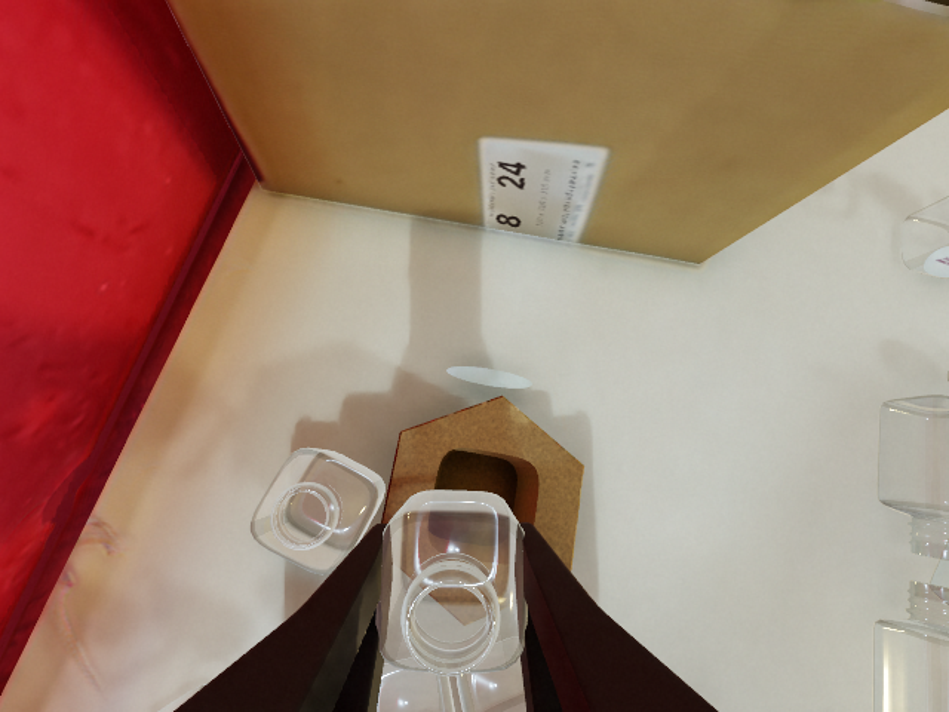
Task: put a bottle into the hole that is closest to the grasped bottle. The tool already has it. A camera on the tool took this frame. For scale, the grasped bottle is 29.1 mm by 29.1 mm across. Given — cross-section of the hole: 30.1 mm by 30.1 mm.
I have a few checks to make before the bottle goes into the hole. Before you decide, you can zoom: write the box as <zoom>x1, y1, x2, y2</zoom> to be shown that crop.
<zoom>270, 342, 640, 712</zoom>
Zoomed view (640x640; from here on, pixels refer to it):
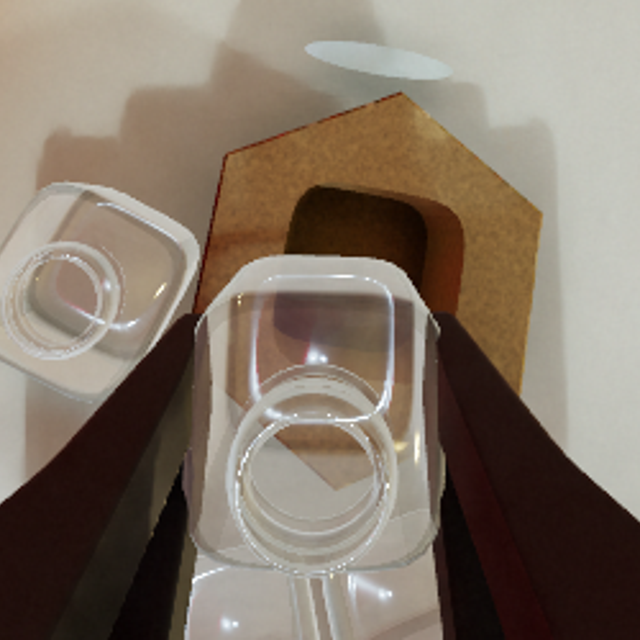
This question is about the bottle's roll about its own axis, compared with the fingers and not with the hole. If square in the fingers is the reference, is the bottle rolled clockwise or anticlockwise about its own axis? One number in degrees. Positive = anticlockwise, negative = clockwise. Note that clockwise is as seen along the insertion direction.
-1
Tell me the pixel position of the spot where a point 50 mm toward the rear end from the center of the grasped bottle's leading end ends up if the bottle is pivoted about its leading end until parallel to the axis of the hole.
(364, 430)
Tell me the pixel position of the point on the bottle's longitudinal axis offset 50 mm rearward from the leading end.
(313, 457)
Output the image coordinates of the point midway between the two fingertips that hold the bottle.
(317, 352)
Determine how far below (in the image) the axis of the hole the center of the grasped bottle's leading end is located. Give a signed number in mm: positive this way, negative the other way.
10
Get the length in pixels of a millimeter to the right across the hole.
6.0
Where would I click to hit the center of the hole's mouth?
(370, 281)
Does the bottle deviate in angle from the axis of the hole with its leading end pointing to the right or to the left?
right
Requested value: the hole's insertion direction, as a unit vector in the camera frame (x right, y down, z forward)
[-0.12, 0.21, 0.97]
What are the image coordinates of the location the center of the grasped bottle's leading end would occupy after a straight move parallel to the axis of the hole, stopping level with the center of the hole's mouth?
(318, 344)
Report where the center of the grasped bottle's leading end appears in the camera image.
(321, 349)
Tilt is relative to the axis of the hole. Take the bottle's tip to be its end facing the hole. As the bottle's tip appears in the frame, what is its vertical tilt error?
Tip tilted up
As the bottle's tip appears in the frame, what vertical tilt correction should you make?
Tip tilted down
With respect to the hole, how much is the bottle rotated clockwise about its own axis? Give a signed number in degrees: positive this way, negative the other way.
-9
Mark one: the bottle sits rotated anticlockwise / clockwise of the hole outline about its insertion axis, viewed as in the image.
anticlockwise
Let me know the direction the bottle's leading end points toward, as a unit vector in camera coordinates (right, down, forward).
[-0.02, 0.16, 0.99]
